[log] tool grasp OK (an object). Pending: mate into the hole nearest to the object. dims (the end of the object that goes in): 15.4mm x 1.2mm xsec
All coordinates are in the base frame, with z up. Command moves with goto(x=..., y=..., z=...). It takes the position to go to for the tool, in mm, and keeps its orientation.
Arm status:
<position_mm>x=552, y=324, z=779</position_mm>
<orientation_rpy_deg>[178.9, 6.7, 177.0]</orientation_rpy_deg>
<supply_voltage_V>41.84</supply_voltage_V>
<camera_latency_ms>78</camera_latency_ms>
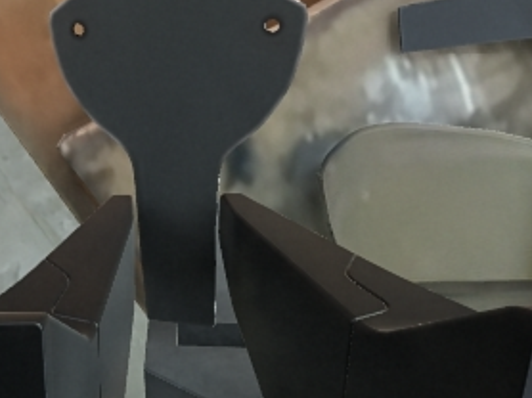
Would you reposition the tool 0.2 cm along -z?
goto(x=552, y=324, z=777)
